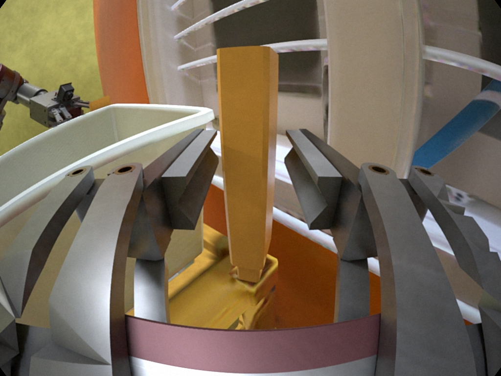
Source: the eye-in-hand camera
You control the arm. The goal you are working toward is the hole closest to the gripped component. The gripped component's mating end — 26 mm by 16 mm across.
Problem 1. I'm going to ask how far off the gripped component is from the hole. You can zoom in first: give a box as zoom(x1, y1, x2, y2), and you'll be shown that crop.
zoom(140, 140, 310, 310)
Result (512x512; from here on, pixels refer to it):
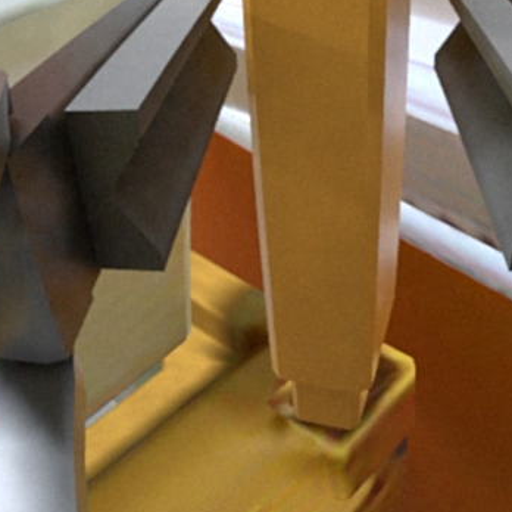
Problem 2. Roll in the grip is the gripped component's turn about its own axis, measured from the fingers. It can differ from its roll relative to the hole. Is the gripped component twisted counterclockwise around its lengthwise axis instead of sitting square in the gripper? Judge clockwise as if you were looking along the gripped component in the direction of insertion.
No
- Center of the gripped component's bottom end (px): (337, 384)
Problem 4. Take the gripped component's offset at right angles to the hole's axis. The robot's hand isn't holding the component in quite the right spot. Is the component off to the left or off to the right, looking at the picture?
It's off to the left.
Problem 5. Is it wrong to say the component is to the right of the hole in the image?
Yes
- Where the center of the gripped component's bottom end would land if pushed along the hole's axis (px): (339, 399)
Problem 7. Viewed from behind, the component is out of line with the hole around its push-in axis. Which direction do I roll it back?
Clockwise
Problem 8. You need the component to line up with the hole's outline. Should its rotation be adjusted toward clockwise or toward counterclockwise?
It should be adjusted toward clockwise.
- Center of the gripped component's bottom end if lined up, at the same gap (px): (339, 369)
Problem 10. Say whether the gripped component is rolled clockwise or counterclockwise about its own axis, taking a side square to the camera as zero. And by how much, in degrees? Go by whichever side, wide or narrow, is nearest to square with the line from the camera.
14° clockwise
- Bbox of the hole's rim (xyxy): [282, 339, 397, 433]
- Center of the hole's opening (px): (340, 384)
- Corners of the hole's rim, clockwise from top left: (282, 401), (347, 339), (397, 366), (333, 433)
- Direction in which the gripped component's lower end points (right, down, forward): [0.01, 0.87, 0.49]
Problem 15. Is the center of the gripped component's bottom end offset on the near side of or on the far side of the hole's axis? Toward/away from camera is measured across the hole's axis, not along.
Near side
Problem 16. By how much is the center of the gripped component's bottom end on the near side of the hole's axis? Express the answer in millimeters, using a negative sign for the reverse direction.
5
